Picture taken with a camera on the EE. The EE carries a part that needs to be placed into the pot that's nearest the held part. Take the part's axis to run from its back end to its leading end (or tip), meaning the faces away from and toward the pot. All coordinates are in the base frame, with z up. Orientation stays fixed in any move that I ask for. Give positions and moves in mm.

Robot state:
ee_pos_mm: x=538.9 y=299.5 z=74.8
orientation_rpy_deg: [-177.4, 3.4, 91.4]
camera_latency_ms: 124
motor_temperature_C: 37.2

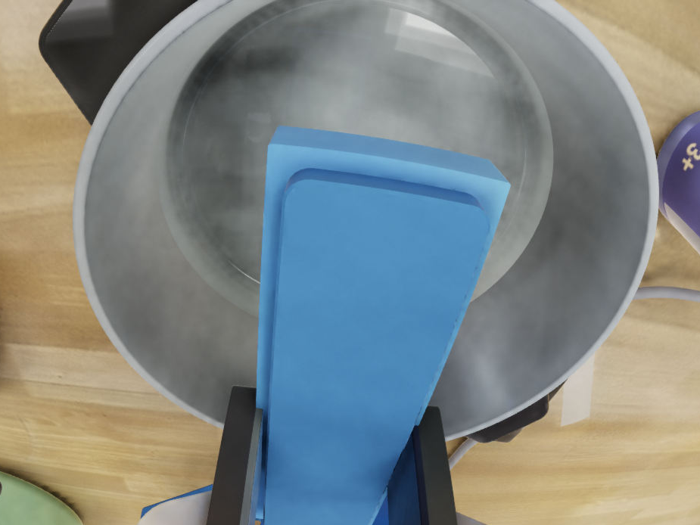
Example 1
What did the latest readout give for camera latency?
124 ms
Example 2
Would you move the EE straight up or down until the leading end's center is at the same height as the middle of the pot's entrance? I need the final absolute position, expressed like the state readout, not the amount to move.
x=538.9 y=299.5 z=64.3
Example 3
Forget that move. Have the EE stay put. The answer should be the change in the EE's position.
x=0.0 y=0.0 z=0.0
